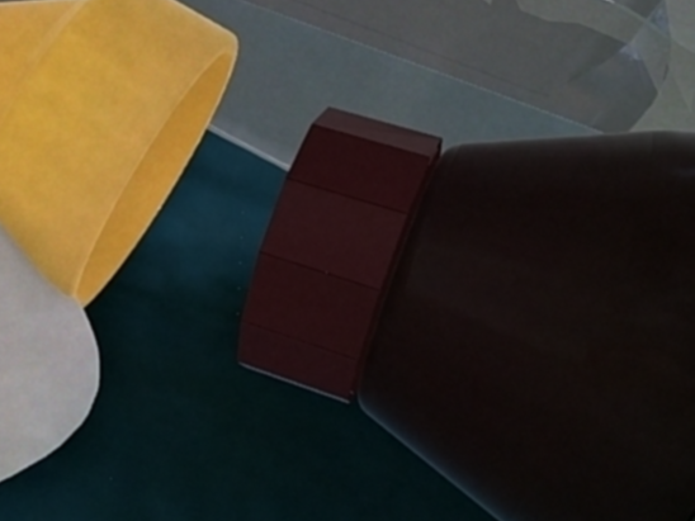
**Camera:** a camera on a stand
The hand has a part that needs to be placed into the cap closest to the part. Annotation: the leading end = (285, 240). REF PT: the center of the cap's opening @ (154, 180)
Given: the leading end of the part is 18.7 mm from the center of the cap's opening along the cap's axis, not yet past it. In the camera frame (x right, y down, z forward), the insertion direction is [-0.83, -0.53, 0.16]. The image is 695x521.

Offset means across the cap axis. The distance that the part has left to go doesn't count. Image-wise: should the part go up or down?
Down
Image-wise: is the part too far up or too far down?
Too far up
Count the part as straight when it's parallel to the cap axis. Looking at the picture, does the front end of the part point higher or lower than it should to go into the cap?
lower
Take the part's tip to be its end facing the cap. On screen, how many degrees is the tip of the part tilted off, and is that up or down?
13.1°, down
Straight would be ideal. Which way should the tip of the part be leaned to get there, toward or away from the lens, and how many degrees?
Toward the lens, 7.4°
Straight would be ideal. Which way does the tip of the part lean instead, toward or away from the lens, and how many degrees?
Away from the lens, 7.4°
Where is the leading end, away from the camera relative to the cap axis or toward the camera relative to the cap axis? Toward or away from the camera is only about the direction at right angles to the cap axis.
Away
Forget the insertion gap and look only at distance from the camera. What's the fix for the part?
Move it toward the camera.
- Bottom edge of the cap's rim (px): (80, 304)
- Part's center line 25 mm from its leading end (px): (469, 298)
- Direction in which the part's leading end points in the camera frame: [-0.90, -0.32, 0.31]
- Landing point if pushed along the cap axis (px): (169, 170)
